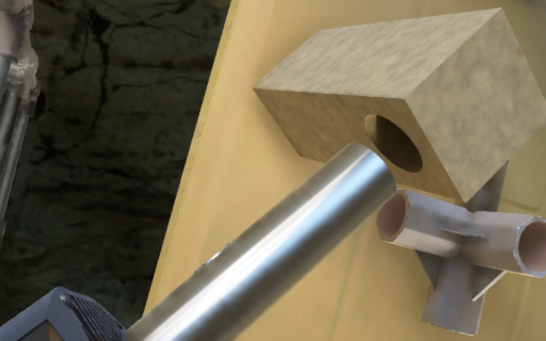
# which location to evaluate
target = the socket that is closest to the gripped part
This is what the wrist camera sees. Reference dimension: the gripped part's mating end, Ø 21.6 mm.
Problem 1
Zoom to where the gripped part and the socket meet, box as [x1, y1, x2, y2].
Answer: [170, 11, 500, 341]
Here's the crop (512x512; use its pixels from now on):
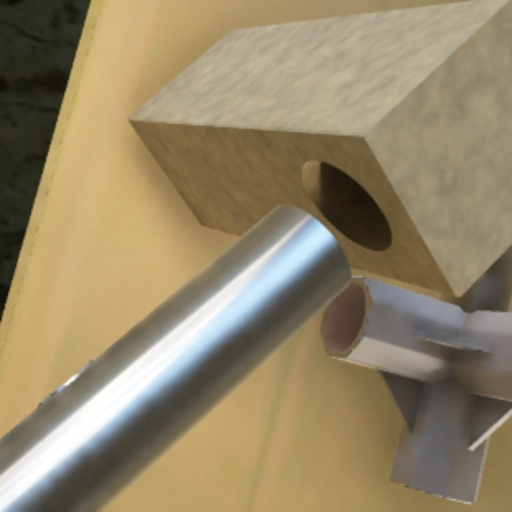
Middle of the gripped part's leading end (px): (311,246)
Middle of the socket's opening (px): (345,206)
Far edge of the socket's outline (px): (329,222)
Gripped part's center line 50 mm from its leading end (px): (128,407)
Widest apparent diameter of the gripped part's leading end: 107 px
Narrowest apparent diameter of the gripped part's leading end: 47 px
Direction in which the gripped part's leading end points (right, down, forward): [0.73, -0.60, 0.32]
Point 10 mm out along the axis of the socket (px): (313,237)
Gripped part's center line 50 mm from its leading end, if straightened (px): (131,417)
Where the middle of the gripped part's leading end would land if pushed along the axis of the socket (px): (353,206)

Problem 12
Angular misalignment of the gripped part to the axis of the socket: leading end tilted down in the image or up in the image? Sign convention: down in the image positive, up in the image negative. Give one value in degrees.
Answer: 2

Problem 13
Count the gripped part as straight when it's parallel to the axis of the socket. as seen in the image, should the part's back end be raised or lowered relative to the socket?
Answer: it should be lowered.

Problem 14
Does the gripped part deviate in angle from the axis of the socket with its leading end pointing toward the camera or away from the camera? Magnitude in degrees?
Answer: Away, 6 degrees

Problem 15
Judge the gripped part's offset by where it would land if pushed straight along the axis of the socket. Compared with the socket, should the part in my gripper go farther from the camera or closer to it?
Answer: It should go farther from the camera.

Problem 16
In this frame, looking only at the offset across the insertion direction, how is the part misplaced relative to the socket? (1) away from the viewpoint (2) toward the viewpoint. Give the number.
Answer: 2
